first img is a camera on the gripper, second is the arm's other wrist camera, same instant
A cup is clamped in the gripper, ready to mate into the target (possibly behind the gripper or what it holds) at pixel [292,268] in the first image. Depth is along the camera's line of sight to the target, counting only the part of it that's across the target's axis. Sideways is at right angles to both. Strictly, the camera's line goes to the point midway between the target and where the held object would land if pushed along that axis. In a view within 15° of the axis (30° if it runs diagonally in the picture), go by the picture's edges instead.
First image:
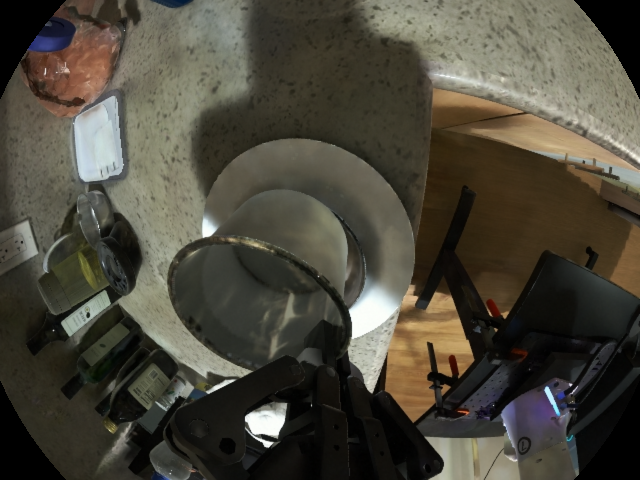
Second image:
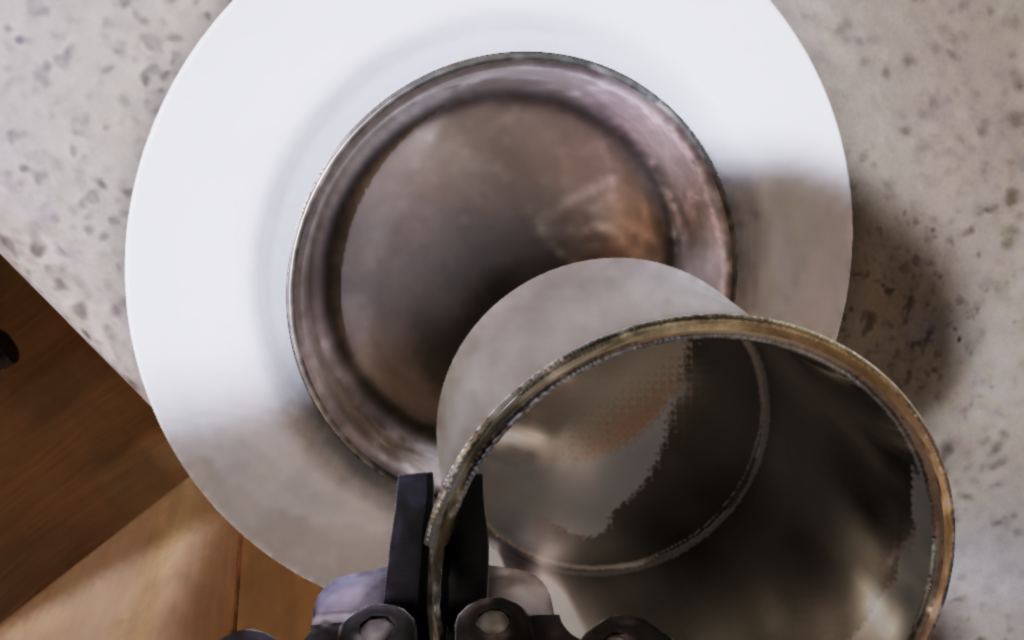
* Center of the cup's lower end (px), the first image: (286, 247)
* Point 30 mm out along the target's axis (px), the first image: (279, 285)
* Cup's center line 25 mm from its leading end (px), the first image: (277, 265)
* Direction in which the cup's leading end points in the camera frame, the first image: [0.12, -0.48, 0.87]
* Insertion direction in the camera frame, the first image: [0.25, -0.38, 0.89]
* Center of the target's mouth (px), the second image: (528, 296)
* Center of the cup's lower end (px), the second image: (606, 422)
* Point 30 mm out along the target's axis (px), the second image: (560, 323)
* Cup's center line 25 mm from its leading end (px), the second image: (627, 460)
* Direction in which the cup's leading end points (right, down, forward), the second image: [-0.10, -0.25, 0.96]
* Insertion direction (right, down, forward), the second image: [-0.26, -0.25, 0.93]
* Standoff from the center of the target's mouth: 25.2 mm
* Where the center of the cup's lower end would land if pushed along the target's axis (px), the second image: (576, 392)
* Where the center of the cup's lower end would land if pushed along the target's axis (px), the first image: (297, 235)

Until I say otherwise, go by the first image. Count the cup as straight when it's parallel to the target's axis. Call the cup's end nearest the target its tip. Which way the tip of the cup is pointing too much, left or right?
It points too much to the left.

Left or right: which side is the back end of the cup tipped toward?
Right

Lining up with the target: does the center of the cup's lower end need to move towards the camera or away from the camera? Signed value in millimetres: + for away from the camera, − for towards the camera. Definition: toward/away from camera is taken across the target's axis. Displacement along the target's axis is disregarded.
30.5

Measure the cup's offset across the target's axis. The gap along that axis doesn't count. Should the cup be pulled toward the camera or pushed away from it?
pushed
